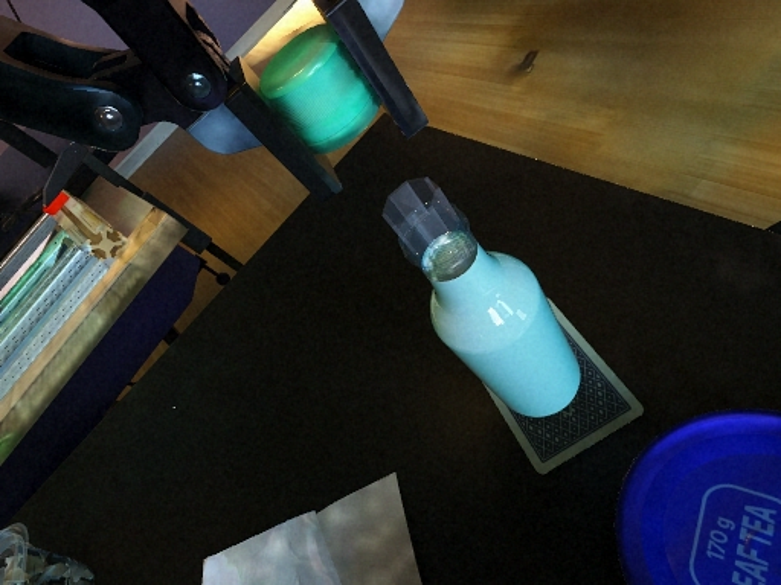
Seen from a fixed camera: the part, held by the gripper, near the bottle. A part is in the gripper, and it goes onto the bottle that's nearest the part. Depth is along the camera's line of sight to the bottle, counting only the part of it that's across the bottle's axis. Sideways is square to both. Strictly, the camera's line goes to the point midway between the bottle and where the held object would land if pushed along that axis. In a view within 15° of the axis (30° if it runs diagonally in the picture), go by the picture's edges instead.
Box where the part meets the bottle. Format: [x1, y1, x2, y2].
[160, 10, 460, 310]
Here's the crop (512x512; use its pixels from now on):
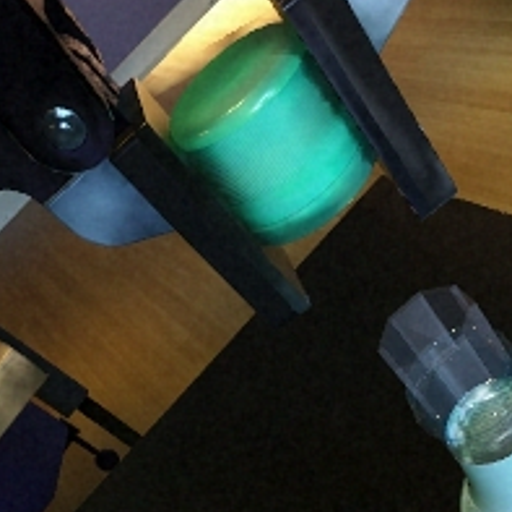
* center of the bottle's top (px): [425, 327]
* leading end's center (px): [311, 187]
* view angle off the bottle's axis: 51 deg
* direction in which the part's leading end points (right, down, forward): [0.50, 0.50, 0.71]
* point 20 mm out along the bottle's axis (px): [370, 251]
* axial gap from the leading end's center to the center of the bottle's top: 0.0325 m
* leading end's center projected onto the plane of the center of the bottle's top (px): [406, 317]
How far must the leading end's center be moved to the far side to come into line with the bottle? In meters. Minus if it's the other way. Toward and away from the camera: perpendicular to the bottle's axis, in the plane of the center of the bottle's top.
-0.0060
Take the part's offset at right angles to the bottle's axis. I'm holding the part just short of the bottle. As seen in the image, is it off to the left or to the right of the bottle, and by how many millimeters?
To the left, 1.7 mm
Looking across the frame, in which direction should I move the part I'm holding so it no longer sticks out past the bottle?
To the right.
